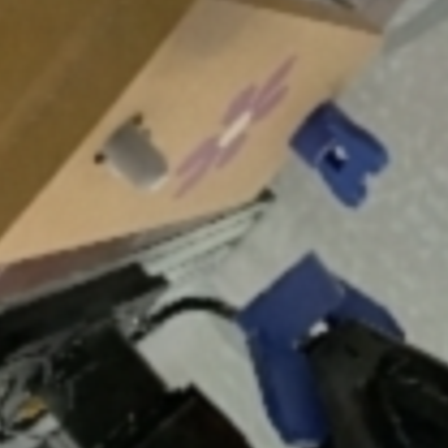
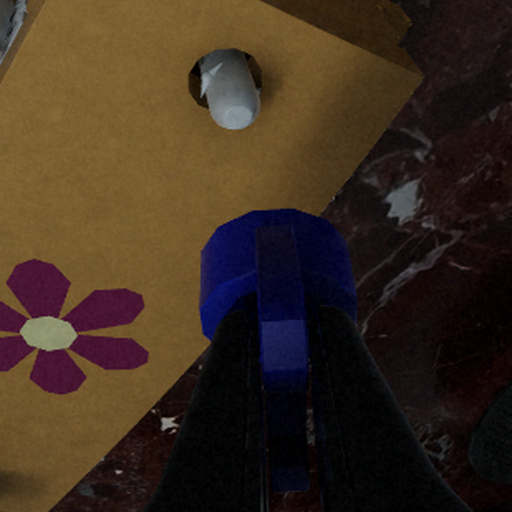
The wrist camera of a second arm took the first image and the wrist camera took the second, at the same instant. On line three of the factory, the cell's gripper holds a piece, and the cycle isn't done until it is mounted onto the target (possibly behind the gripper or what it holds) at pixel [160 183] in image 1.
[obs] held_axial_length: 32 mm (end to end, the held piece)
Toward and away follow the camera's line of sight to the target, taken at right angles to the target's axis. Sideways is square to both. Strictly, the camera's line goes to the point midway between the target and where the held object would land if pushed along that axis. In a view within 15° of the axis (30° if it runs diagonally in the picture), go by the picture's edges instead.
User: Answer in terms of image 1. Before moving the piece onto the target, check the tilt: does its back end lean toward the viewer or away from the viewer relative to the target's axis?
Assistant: away

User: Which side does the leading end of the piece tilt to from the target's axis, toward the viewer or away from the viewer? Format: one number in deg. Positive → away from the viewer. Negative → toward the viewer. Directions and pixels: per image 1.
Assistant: -6.8

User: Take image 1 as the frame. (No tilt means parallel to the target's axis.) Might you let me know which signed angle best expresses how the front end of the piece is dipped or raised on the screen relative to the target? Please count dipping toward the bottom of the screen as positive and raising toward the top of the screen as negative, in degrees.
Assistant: -5.2°

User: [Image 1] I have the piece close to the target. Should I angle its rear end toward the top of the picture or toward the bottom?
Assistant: Top

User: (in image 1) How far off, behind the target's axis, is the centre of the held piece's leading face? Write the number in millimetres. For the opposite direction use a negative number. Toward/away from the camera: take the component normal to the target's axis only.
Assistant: 2.5

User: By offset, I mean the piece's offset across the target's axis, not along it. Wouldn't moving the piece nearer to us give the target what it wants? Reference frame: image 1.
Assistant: Yes
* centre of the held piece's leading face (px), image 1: (271, 283)
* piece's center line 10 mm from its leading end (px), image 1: (299, 320)
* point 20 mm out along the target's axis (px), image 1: (222, 250)
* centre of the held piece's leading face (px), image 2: (274, 258)
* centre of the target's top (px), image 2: (238, 117)
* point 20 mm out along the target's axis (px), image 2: (259, 188)
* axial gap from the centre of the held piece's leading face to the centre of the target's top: 32.1 mm
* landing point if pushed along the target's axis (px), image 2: (238, 135)
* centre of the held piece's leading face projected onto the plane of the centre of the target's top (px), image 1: (171, 175)

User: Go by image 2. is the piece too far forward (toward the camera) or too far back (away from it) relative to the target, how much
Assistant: too far back, 3.7 mm

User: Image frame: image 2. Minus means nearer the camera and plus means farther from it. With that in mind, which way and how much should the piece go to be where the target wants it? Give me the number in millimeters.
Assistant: -3.7 mm
